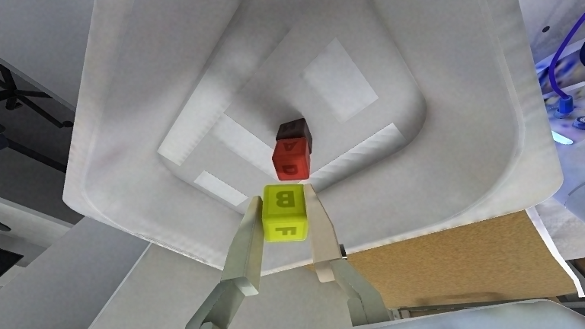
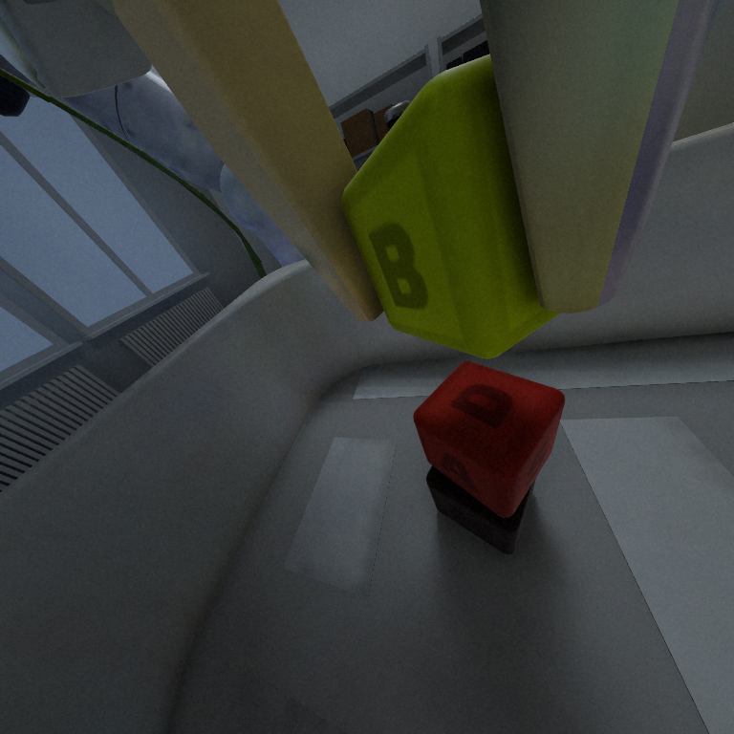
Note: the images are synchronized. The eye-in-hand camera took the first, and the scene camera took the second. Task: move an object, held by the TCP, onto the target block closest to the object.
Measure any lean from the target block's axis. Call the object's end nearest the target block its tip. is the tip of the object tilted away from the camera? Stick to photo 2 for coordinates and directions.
no
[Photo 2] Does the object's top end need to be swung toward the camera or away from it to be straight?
The top end needs to be swung toward the camera.
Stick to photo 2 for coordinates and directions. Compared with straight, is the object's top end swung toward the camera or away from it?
The top end is swung away from the camera.
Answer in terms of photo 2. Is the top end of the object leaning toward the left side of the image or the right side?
Left side
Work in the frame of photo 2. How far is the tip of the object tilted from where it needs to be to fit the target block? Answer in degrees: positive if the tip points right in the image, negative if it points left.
+8°
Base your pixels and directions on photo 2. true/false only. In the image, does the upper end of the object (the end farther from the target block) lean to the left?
true
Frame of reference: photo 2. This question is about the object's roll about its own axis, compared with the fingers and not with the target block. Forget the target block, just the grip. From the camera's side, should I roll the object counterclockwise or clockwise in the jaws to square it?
counterclockwise
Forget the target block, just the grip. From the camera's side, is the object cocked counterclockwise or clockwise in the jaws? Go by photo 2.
clockwise
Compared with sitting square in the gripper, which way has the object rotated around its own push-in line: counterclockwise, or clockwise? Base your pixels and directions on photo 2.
It has rotated clockwise, by 17 degrees.
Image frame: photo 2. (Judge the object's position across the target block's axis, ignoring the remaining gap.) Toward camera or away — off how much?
0.8 mm toward the camera.
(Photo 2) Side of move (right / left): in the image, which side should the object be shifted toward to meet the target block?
Left
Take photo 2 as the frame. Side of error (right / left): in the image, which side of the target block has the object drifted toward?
Right
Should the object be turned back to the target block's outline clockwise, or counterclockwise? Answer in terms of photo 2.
counterclockwise
